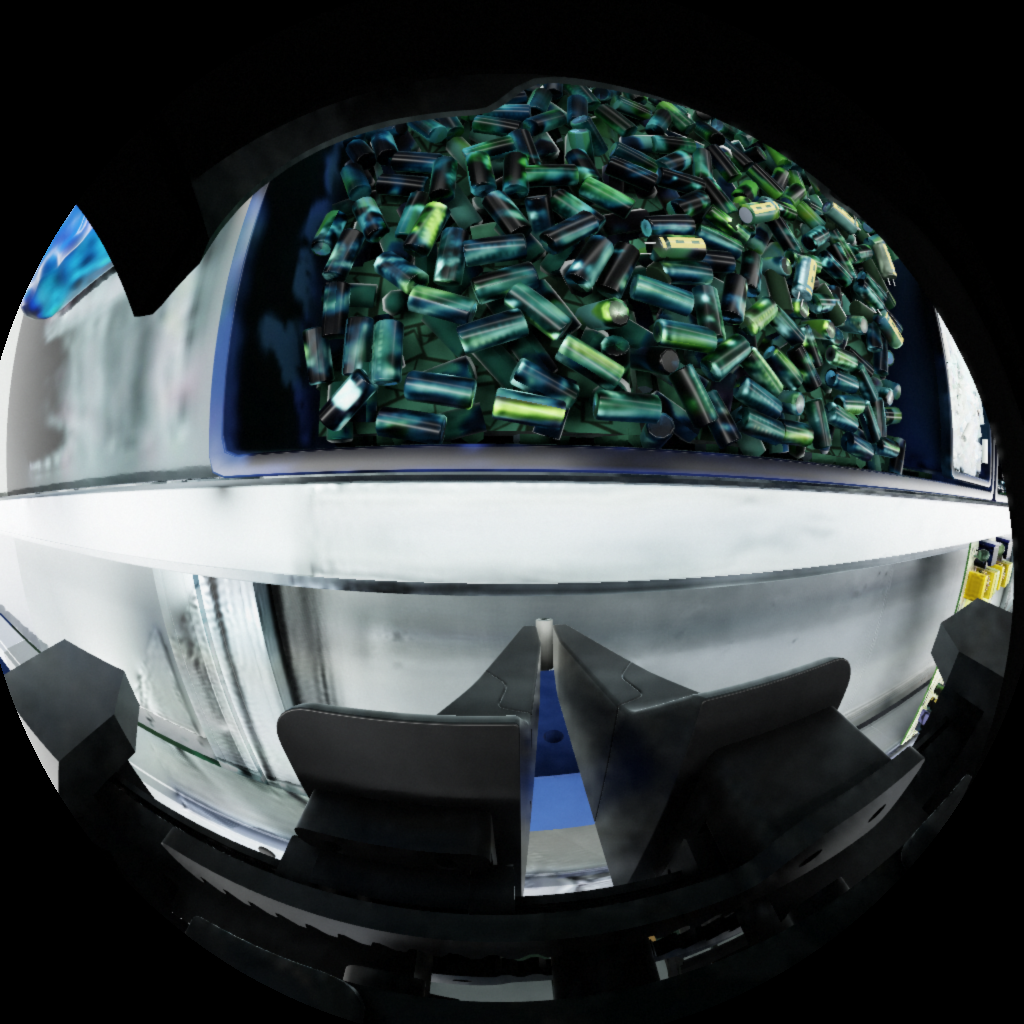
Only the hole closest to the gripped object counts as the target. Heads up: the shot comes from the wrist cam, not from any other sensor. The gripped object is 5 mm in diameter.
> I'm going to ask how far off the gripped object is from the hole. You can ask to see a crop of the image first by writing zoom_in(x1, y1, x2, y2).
zoom_in(450, 590, 650, 790)
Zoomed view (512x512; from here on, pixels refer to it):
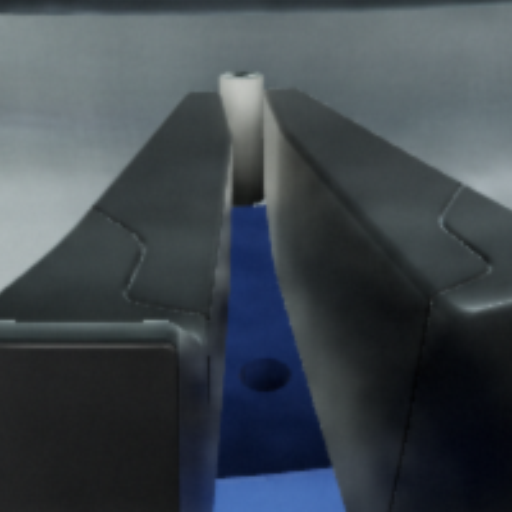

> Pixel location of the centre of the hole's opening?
(265, 374)

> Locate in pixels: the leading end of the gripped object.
(243, 199)

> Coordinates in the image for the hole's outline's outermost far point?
(264, 357)

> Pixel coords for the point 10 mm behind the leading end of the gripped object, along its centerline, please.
(241, 117)

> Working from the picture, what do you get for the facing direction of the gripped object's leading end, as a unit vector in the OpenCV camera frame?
[0.03, 0.99, -0.13]

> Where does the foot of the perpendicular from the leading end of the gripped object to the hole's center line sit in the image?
(266, 197)

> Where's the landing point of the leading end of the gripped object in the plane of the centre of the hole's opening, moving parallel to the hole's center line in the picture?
(243, 377)

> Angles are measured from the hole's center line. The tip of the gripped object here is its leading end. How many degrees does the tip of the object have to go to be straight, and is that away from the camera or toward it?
15°, away from the camera

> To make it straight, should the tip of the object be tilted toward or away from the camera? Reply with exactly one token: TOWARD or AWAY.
AWAY

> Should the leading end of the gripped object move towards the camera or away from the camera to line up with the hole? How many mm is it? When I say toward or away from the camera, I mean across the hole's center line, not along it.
0.5 mm away

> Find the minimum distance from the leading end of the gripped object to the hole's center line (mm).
2.8

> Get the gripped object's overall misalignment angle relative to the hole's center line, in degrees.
15
